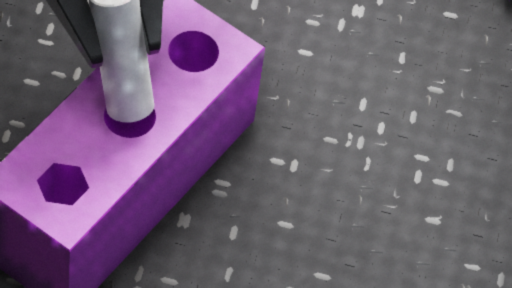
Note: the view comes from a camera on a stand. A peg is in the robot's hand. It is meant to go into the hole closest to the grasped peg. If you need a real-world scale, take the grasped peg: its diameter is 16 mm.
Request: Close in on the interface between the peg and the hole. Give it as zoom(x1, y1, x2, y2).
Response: zoom(0, 0, 250, 250)
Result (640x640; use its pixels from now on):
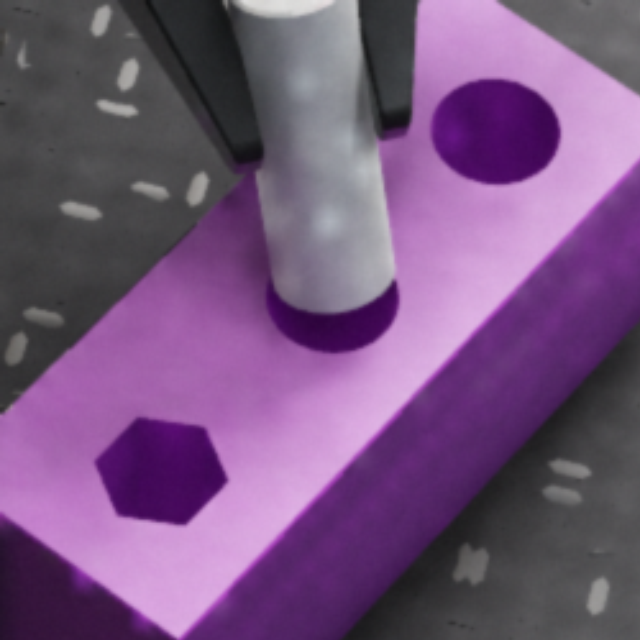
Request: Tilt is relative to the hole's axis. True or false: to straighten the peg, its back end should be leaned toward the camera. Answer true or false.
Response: true
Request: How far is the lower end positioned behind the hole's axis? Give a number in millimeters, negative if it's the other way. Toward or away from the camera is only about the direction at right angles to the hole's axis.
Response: 0.2
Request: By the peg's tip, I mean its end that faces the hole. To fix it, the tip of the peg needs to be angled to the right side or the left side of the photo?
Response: It needs to be angled to the left side.
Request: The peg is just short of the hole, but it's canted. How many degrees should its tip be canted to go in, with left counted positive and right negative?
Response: +10°
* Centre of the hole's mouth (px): [332, 297]
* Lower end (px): [334, 276]
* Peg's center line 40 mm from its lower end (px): [297, 33]
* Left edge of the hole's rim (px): [265, 292]
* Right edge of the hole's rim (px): [399, 301]
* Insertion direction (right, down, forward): [-0.09, 0.54, 0.84]
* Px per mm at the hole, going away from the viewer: 6.3
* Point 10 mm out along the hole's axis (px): [335, 254]
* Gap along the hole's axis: 4.6 mm
